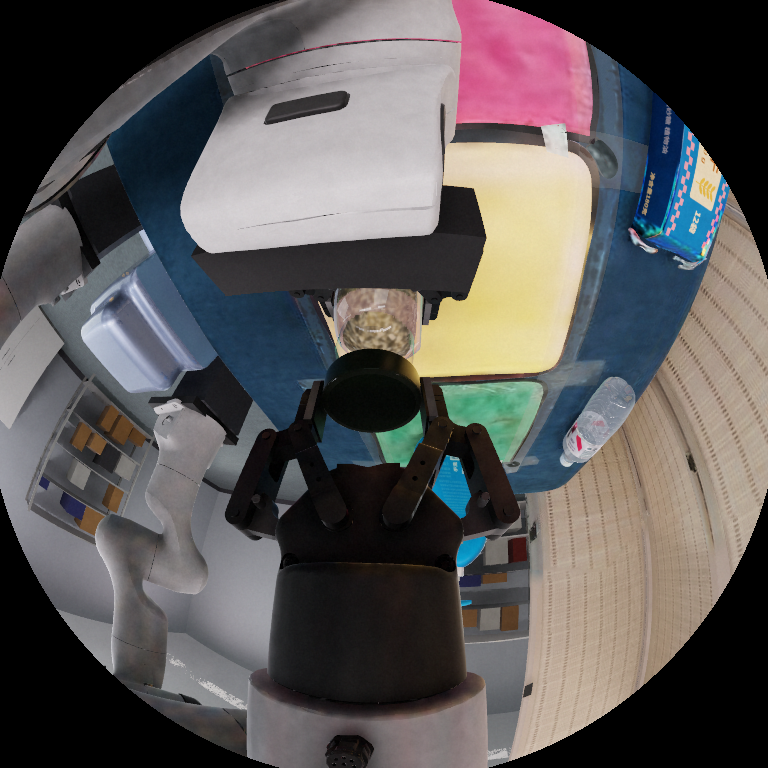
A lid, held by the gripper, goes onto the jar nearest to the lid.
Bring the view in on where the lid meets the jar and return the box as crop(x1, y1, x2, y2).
crop(300, 300, 450, 450)
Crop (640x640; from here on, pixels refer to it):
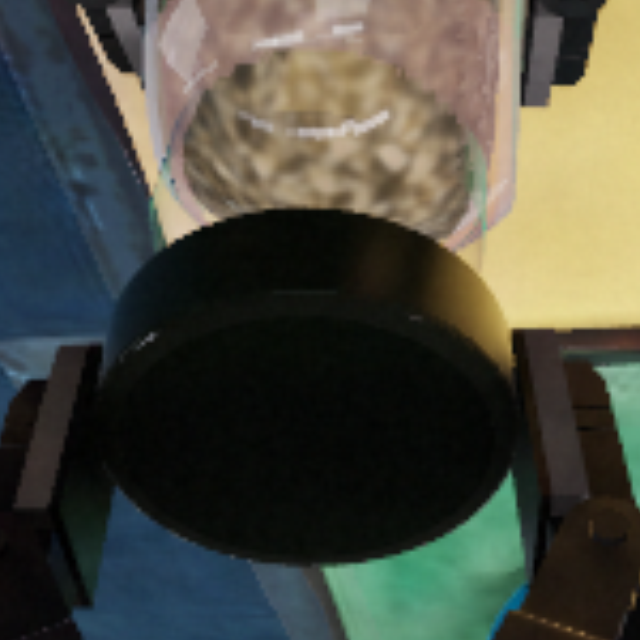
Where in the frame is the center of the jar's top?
(321, 202)
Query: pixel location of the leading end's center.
(308, 363)
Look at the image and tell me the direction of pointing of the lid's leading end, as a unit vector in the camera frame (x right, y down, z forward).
[-0.01, -0.72, 0.69]
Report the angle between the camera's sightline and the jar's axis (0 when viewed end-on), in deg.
43 deg
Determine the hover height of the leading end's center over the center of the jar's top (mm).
38 mm
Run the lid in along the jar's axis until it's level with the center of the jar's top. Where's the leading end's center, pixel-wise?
(334, 202)
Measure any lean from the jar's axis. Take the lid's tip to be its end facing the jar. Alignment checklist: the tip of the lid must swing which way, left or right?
right
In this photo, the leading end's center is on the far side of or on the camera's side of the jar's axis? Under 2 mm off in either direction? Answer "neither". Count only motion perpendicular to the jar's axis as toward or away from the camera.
neither
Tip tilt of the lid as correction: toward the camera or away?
As correction, the tip should be tilted 4° toward the camera.
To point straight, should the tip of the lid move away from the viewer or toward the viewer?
toward
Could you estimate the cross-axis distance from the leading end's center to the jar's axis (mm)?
2 mm
